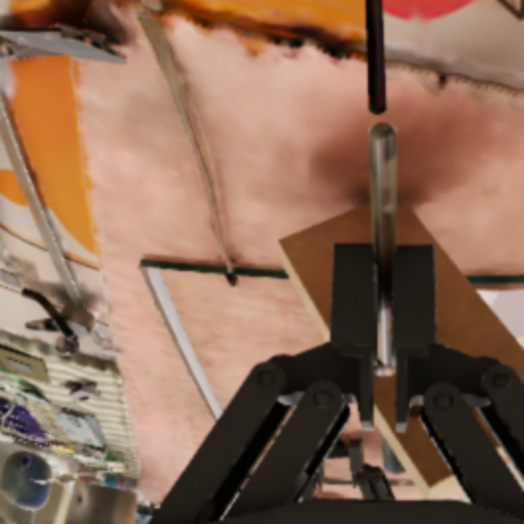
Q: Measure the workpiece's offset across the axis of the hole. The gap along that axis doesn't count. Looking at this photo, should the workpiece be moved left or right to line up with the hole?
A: It should be moved right.
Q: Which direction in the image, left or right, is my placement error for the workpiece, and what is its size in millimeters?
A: Left, 7.7 mm
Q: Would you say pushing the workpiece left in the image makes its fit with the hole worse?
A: Yes
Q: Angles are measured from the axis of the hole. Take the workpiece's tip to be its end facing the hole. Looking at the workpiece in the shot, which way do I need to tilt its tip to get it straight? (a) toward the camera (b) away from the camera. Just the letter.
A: b
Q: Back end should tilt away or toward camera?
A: toward
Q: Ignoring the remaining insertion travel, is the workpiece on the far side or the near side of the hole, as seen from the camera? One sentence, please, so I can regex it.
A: It is on the near side.
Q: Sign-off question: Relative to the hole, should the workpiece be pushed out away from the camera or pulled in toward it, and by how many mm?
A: Out away from the camera, 3.0 mm
